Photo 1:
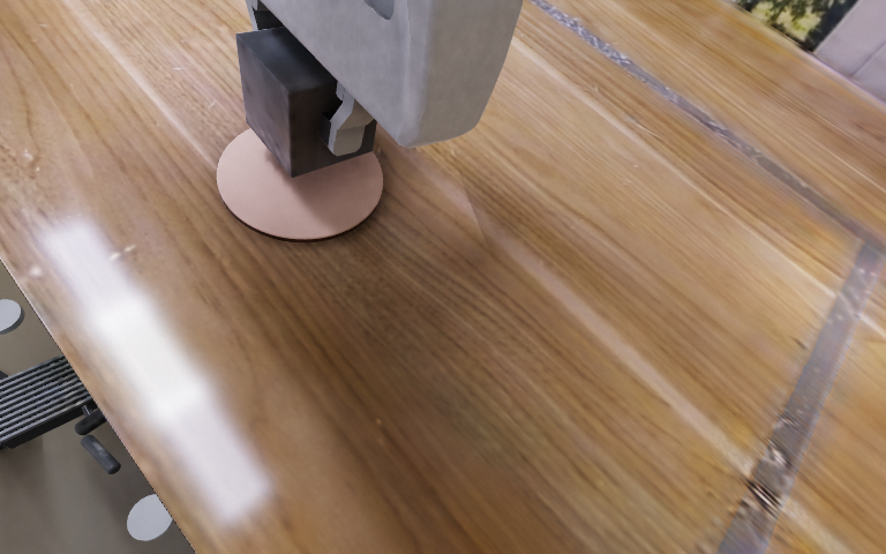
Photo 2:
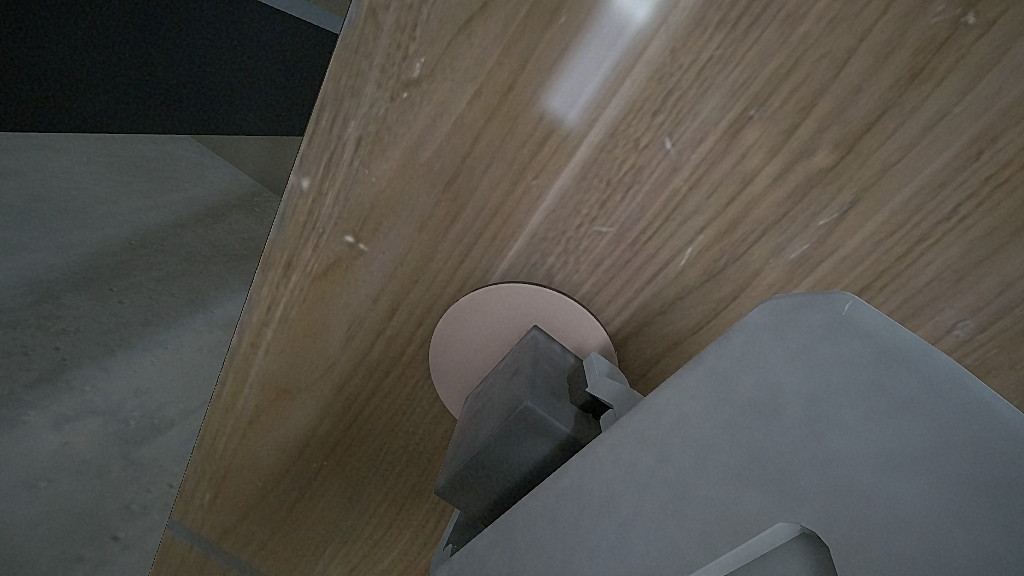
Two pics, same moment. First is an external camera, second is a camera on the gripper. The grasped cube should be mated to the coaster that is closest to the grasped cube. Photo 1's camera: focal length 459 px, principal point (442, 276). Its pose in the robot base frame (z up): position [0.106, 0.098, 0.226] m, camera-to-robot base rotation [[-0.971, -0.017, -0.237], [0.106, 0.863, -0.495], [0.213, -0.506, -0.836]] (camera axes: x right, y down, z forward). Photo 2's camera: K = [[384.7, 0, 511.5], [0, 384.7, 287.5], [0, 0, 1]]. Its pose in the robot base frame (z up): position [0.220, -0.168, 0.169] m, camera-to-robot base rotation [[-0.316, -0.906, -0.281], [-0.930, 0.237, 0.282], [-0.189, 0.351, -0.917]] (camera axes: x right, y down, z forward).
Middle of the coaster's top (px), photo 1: (303, 173)
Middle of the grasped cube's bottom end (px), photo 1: (310, 137)
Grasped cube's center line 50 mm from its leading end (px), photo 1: (311, 59)
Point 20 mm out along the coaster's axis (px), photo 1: (302, 149)
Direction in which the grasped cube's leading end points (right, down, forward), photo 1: [-0.23, 0.57, 0.79]
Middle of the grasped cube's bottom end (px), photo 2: (544, 396)
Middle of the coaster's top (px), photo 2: (519, 374)
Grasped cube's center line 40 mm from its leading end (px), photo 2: (542, 464)
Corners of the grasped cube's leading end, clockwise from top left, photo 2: (535, 322), (629, 395), (553, 460), (464, 397)
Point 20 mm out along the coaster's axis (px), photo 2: (512, 398)
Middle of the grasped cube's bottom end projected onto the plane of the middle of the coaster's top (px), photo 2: (548, 376)
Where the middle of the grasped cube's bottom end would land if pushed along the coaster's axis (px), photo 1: (311, 156)

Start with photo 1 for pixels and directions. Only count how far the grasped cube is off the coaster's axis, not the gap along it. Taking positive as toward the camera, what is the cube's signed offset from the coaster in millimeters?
-13.7 mm

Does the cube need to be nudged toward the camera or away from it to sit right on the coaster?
Toward it

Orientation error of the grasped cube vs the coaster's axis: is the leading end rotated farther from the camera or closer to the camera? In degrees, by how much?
Closer, 4°

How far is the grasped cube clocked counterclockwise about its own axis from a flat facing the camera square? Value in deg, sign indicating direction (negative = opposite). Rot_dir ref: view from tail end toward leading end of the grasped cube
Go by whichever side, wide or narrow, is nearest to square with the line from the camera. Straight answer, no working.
31

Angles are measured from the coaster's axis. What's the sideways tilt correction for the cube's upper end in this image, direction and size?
Left, 2°

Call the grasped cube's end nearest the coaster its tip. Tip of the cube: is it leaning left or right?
Left.

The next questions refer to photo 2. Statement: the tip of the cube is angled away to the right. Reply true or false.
false

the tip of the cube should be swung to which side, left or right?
right
